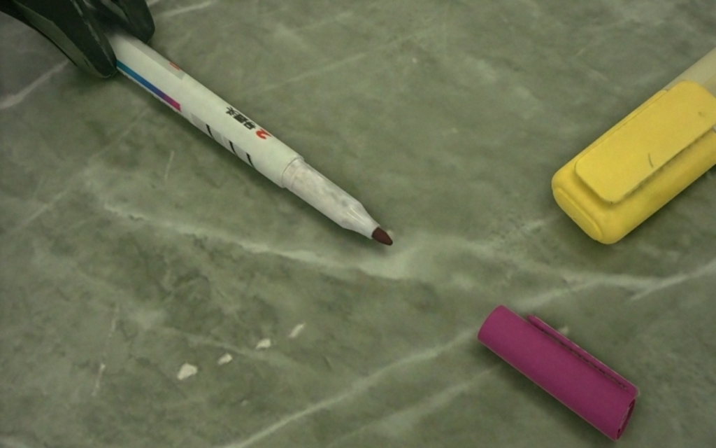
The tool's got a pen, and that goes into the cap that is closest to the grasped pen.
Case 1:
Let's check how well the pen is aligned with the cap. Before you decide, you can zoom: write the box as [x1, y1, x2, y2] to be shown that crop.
[290, 130, 540, 380]
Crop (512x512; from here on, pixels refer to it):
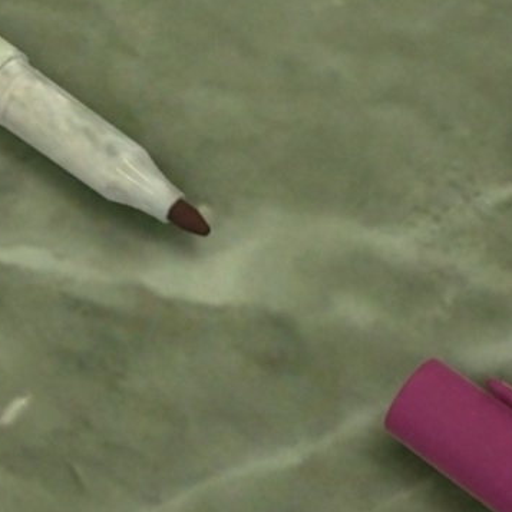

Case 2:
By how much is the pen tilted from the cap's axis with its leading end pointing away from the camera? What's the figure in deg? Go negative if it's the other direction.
0

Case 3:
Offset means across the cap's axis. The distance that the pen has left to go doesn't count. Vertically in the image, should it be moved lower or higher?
Lower

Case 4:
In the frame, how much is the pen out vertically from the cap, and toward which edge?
1.7 mm, toward the top edge

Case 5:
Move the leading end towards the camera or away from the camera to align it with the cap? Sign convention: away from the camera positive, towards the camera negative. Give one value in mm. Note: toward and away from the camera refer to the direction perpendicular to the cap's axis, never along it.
-1.8

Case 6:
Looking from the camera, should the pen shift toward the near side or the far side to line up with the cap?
Near side
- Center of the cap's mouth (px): (410, 393)
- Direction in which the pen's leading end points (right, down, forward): [0.76, 0.54, -0.37]
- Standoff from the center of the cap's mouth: 33.7 mm
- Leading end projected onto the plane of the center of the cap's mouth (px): (421, 384)
